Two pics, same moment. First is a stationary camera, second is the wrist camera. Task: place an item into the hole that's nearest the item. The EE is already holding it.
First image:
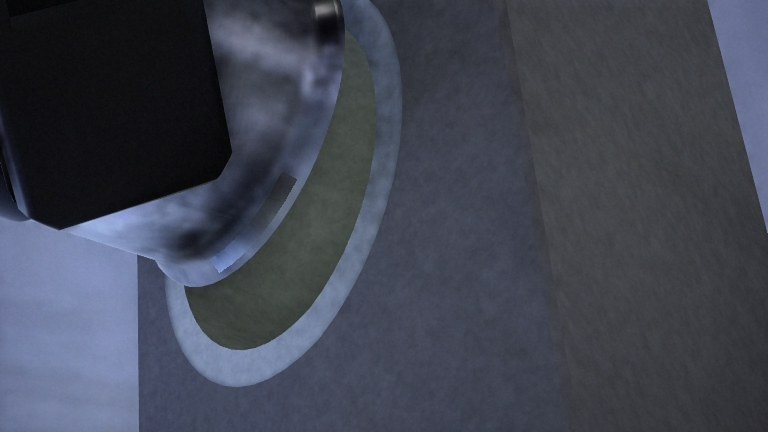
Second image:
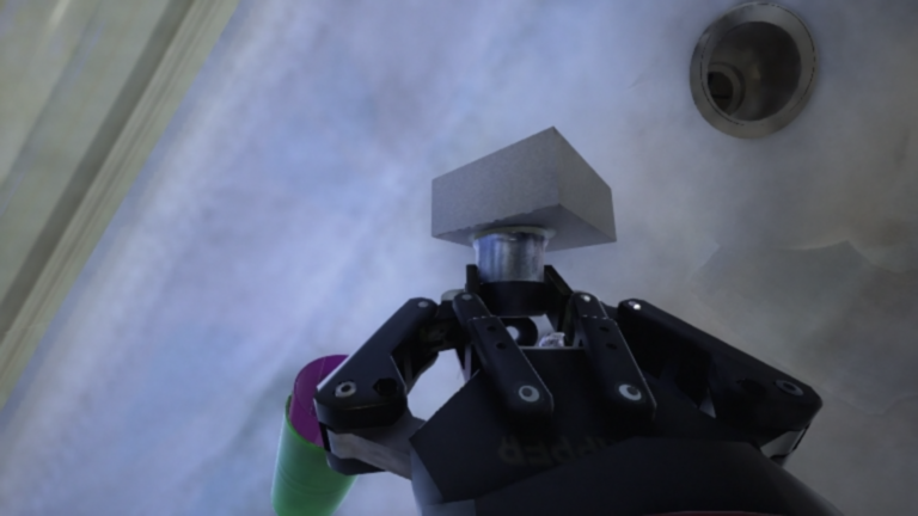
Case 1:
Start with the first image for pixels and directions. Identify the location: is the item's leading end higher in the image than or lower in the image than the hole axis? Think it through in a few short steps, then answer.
Leading end at [242, 124], hole at [268, 182]
Gap along the axis ≈ 5.4 mm
Pushed straight in, it lands at [278, 135]
Its miss has a component of 48.1 px toward the top of the picture
Scale that way ≈ 7.95 px/mm
Offset = 48.1 / 7.95 = 6.1 mm
Answer: Higher
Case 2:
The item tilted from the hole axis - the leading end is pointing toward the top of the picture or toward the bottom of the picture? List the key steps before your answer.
Leading end at [242, 124]
10 mm back along its center line: [170, 98]
If it were straight, that would be at [170, 103]
The difference has a component of 5.0 px toward the top of the picture
At about 8.41 px/mm, that's 5.0 / 8.41 = 0.6 mm
Its back end leans asin(0.6 / 10) = 3° that way, so its leading end points toward the bottom of the picture
Answer: Down
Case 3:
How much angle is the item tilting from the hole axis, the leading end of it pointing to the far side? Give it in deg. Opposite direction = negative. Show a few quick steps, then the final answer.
Leading end at [242, 124]
10 mm back along its center line: [170, 98]
If it were straight, that would be at [170, 103]
The difference has a component of 1.0 px to the far side
At about 3.58 px/mm, that's 1.0 / 3.58 = 0.3 mm
Its back end leans asin(0.3 / 10) = 2° that way, so its leading end points to the near side
Answer: -2
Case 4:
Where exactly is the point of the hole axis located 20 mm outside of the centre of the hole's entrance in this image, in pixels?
[124, 144]
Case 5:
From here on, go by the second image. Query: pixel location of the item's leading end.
[509, 243]
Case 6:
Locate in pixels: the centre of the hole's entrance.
[510, 236]
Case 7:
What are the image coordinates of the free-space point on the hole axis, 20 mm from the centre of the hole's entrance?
[511, 269]
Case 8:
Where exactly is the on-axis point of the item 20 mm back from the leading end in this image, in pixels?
[510, 277]
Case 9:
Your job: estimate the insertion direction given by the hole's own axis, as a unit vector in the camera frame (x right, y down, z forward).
[0.00, -0.98, 0.19]
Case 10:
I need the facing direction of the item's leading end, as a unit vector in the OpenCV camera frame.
[0.03, -0.97, 0.24]
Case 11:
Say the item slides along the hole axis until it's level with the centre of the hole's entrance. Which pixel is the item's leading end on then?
[509, 234]
